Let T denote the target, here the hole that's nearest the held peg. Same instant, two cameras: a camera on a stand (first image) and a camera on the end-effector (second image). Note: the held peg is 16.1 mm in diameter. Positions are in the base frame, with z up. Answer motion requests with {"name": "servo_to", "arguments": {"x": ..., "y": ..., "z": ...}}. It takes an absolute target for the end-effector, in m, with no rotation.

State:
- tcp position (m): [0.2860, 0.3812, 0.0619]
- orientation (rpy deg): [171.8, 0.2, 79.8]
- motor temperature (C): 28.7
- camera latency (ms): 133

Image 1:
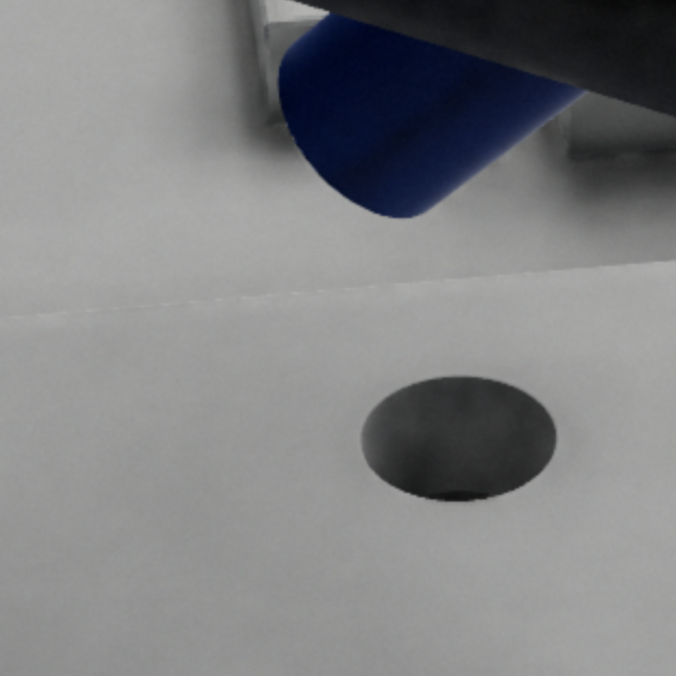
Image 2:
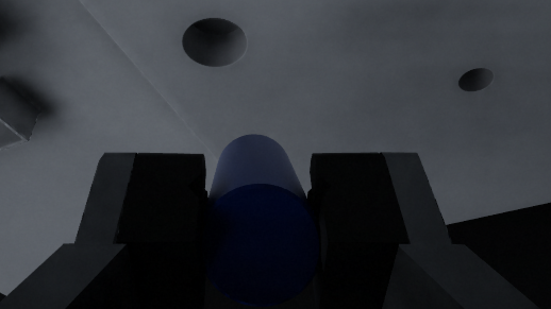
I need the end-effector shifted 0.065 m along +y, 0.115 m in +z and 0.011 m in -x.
{"name": "servo_to", "arguments": {"x": 0.2750, "y": 0.4462, "z": 0.1769}}

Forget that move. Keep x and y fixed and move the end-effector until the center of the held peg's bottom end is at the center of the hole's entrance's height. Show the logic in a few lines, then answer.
Now at [0.2860, 0.3812, 0.0619]
Move by [0.0000, 0.0000, -0.0370]
x: 0.2860 + 0.0000 = 0.2860
y: 0.3812 + 0.0000 = 0.3812
z: 0.0619 - 0.0370 = 0.0249
Answer: {"name": "servo_to", "arguments": {"x": 0.2860, "y": 0.3812, "z": 0.0249}}
